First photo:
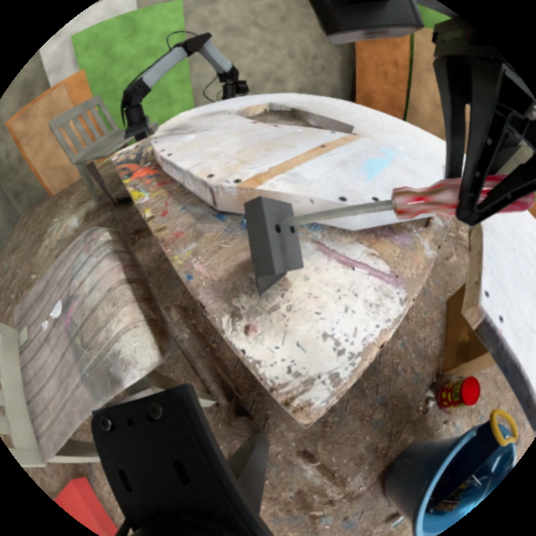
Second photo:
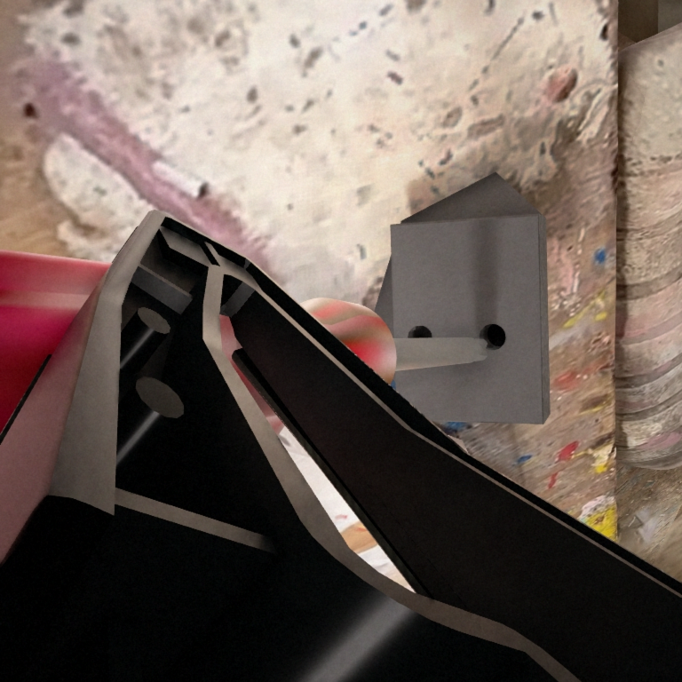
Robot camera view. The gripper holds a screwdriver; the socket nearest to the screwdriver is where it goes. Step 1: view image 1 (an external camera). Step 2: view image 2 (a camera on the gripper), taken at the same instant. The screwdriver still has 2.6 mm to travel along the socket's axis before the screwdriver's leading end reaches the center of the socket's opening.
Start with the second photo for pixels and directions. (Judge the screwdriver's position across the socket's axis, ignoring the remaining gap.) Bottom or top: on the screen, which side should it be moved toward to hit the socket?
top
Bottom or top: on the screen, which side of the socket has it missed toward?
bottom
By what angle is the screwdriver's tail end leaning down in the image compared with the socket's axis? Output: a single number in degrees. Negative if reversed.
-4
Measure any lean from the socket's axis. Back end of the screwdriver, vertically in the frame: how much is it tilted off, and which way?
4°, up
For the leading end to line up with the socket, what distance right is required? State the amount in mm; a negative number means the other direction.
+2.0
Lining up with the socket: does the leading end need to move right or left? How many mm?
right, 2.0 mm
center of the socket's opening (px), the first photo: (277, 228)
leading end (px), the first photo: (282, 223)
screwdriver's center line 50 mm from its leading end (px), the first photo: (356, 210)
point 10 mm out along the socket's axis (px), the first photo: (290, 224)
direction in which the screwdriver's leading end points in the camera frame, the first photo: [-0.84, 0.08, 0.53]
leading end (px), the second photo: (482, 349)
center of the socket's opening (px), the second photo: (492, 337)
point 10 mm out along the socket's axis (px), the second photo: (484, 340)
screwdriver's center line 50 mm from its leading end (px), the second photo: (403, 353)
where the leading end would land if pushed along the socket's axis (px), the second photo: (484, 348)
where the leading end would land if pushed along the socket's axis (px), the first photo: (279, 224)
